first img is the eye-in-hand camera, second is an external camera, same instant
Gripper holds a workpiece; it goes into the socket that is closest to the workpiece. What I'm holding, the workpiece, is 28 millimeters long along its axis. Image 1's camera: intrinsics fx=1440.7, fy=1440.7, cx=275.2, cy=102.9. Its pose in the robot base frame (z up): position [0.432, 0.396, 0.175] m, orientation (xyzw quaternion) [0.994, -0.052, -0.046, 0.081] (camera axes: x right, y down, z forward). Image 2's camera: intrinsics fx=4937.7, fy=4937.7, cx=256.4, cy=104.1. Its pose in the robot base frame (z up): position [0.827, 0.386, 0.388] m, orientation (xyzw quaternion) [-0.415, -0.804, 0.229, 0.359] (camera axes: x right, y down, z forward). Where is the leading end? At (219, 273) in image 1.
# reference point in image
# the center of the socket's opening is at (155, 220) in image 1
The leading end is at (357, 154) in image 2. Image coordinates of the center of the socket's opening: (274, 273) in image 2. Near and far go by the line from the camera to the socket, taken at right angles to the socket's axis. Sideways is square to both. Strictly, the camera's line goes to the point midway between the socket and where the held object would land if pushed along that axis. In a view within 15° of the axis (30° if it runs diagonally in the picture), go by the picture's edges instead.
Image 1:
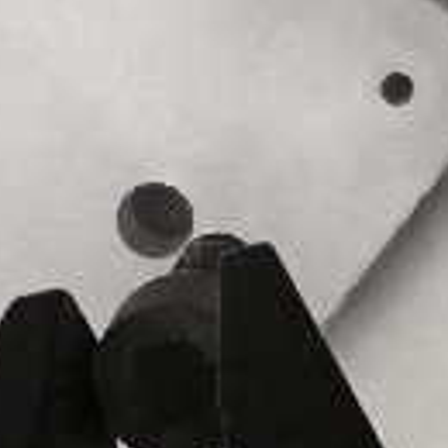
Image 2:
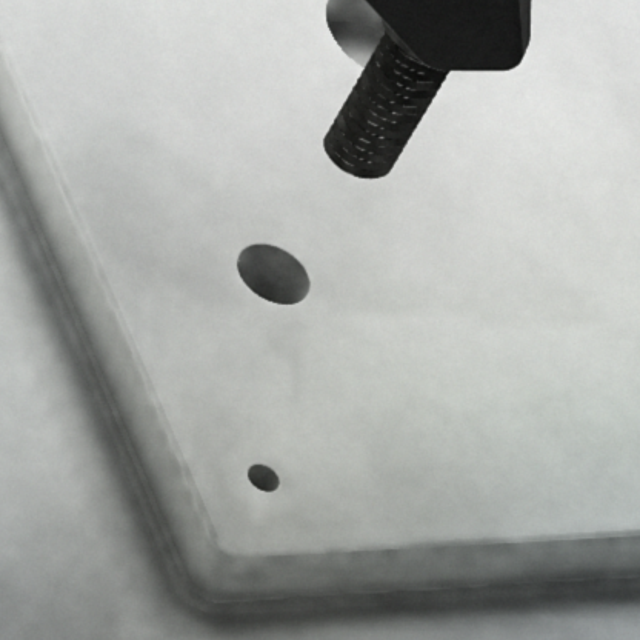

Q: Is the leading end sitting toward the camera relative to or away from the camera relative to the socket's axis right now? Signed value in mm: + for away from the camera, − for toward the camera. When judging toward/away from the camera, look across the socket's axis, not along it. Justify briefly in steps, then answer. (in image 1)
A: Image 1: leading end at (219, 273), socket at (155, 220)
Image 2: leading end at (357, 154), socket at (274, 273)
Let g be the gap along the axis, d the offset away from image 1's camera, and s the offset to the right in image 1
s ≈ 8.4 mm
In image 1 it looks 0.8 mm out along the axis: 0.29 g + 0.95 d - 0.08 s = 0.8
In image 2 it looks 15.9 mm out along the axis: 0.75 g + 0.41 d - 0.51 s = 15.9
Solving: g = 31.3 mm, d = -8.0 mm
Final answer: -8.0
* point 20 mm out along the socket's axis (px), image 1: (123, 268)
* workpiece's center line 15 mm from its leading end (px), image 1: (197, 326)
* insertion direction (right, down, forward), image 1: [0.08, -0.17, 0.98]
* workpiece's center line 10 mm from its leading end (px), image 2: (393, 92)
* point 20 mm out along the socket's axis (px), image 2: (343, 158)
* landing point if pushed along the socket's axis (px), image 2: (246, 336)
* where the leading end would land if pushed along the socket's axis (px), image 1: (252, 196)
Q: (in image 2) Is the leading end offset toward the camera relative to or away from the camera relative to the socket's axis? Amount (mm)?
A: 11.7 mm toward
